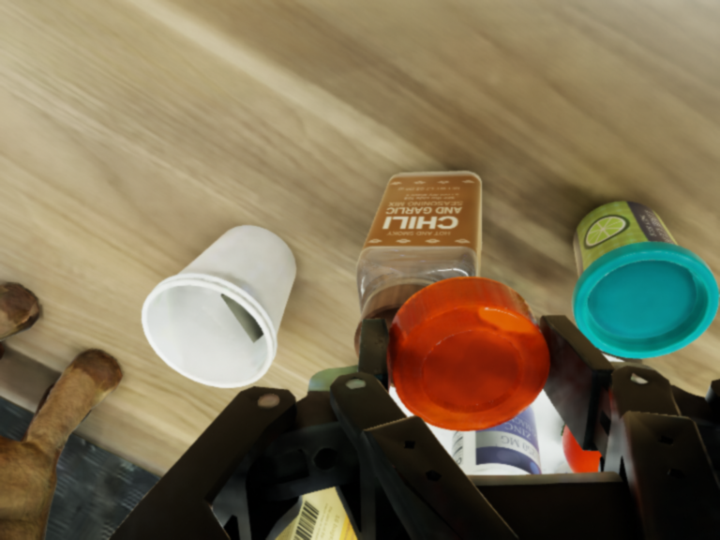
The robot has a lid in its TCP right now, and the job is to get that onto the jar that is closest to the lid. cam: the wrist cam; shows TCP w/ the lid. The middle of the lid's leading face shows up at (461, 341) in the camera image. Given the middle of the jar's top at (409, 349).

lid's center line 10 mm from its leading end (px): (468, 361)
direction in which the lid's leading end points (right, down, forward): [-0.01, -0.45, 0.89]
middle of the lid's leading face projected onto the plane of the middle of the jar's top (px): (463, 324)
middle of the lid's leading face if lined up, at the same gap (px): (406, 367)
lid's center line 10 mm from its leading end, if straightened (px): (460, 363)
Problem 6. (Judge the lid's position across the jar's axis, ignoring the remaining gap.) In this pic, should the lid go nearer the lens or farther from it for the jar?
Farther
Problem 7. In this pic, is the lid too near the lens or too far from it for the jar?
Too near
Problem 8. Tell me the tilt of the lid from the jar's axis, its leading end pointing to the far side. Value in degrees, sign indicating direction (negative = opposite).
6
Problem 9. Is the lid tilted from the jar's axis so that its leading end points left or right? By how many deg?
12 deg left
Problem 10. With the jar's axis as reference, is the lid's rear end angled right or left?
right
